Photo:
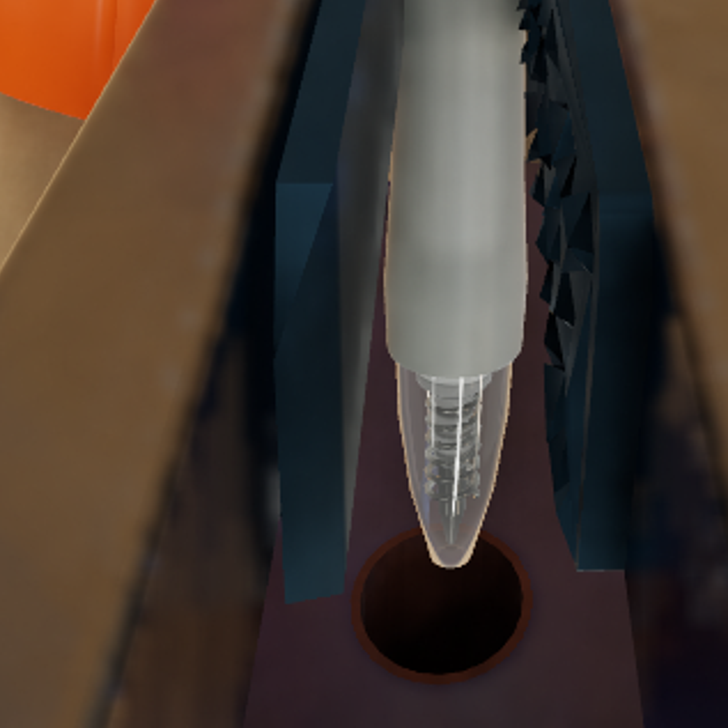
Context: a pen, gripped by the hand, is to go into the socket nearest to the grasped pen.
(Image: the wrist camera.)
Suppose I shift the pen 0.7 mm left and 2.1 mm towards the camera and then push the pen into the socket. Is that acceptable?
No. Swing the pen's rear end 13° towards the camera, pivoting on its leading end. Then make that move, and guide it straight in.
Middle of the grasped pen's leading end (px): x=450, y=555
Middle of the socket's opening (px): x=441, y=598
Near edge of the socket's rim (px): x=440, y=674
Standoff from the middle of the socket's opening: 2.1 mm
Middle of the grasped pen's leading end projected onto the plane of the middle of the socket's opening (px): x=450, y=575
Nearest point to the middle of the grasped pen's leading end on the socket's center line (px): x=442, y=577
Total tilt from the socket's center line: 13°
